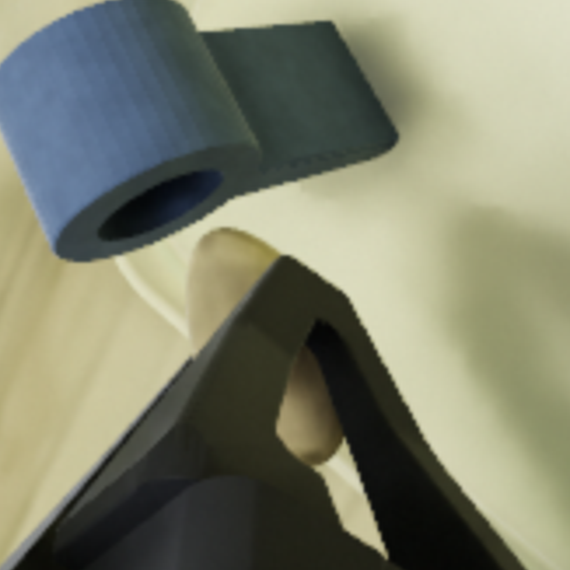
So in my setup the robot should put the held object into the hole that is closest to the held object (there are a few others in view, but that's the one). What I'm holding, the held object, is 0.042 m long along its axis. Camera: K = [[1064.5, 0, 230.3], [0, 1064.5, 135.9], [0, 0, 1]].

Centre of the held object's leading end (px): [210, 231]
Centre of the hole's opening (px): [160, 205]
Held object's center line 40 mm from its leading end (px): [318, 449]
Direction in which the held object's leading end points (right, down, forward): [-0.44, -0.85, 0.31]
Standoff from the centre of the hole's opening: 10 mm
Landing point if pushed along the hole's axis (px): [186, 182]
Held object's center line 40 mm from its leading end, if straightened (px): [318, 448]
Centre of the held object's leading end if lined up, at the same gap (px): [183, 254]

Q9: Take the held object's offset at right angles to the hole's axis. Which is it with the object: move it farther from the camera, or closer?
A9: Move it farther from the camera, 6 mm.

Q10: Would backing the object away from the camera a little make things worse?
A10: No

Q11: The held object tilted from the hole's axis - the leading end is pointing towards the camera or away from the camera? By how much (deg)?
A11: Towards, 2°
